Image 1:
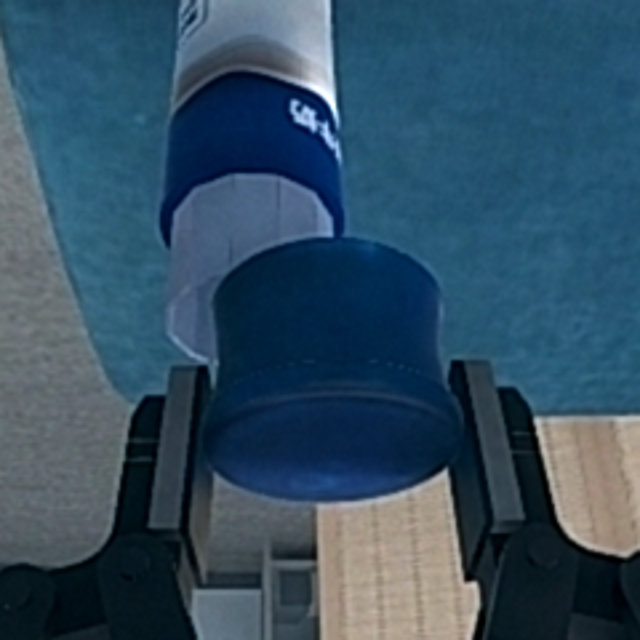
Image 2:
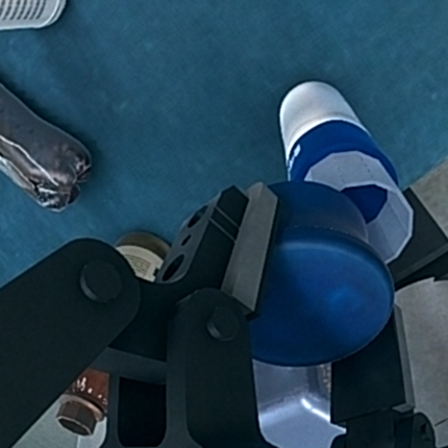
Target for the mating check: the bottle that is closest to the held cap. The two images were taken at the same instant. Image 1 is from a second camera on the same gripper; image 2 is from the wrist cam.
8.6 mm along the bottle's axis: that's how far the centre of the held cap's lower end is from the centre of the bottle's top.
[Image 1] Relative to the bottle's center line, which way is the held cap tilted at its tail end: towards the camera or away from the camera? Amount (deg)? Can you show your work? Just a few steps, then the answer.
If it were straight, the held cap would be seen about 55° from end-on
It's seen about 54° from end-on
Its tail end leans 55 - 54 = 1° towards the camera, so its leading end points away from the camera
Answer: Towards, 1°

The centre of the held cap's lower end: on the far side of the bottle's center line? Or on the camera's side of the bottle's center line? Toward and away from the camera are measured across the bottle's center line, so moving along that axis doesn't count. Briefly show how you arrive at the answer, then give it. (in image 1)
Image 1: leading end at [327, 312], bottle at [251, 324]
Image 2: leading end at [295, 244], bottle at [360, 231]
Let g be the gap along the axis, d the offset away from image 1's camera, and s the offset to the right in image 1
s ≈ 16.2 mm
In image 1 it looks -2.7 mm out along the axis: 0.83 g + 0.56 d - 0.03 s = -2.7
In image 2 it looks -20.8 mm across the axis (right is positive): 0.95 d - 0.32 s = -20.8
Solving: g = 8.4 mm, d = -16.4 mm
Answer: Camera's side
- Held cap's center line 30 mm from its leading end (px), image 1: [332, 446]
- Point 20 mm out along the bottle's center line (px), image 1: [250, 402]
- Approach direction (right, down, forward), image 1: [-0.01, -0.84, 0.54]
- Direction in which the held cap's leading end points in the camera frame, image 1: [0.00, -0.84, 0.55]
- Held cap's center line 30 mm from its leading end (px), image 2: [302, 310]
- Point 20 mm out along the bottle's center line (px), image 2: [373, 265]
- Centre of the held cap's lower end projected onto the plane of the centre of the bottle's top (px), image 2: [294, 230]
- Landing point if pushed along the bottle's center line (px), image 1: [325, 278]
